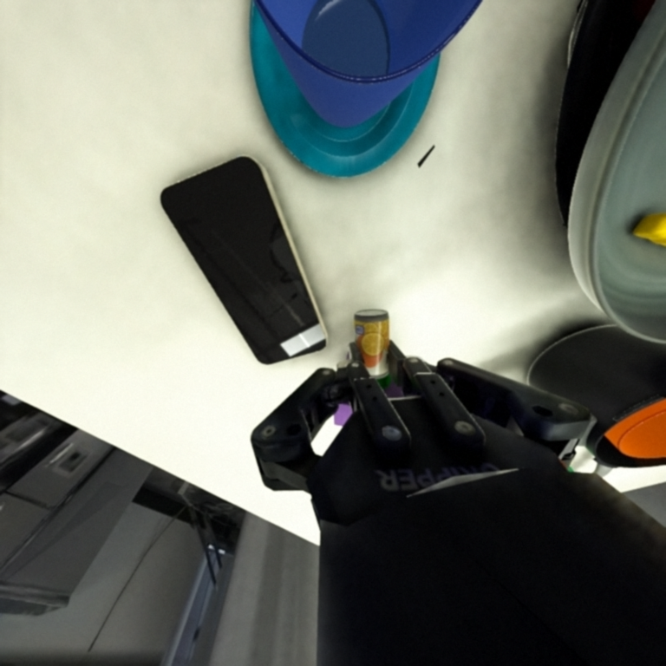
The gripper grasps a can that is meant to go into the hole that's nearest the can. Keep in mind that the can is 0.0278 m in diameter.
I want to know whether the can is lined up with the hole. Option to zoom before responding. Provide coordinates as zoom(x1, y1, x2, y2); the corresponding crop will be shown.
zoom(320, 290, 450, 420)
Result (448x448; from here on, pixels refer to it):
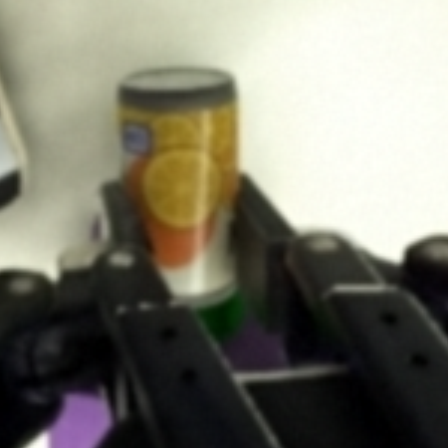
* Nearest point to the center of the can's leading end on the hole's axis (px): [179, 281]
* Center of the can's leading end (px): [180, 281]
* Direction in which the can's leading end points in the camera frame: [0.07, 0.96, 0.28]
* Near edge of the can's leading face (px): [177, 309]
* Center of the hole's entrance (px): [178, 301]
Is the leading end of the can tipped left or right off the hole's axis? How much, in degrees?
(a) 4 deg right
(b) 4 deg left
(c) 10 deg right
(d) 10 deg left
a
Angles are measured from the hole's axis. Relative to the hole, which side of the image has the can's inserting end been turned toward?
Right
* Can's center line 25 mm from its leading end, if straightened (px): [185, 196]
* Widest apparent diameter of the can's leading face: 111 px
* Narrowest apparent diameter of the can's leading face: 52 px
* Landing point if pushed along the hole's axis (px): [178, 302]
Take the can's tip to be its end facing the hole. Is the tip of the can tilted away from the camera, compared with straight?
No
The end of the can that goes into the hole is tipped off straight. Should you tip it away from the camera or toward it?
away
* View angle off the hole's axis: 48 deg
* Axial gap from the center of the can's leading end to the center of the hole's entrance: 6.6 mm
